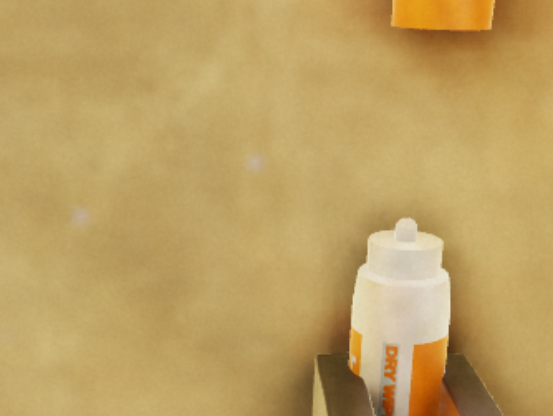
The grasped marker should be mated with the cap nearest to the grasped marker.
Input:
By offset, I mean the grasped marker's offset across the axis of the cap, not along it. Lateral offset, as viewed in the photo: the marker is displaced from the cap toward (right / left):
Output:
Left
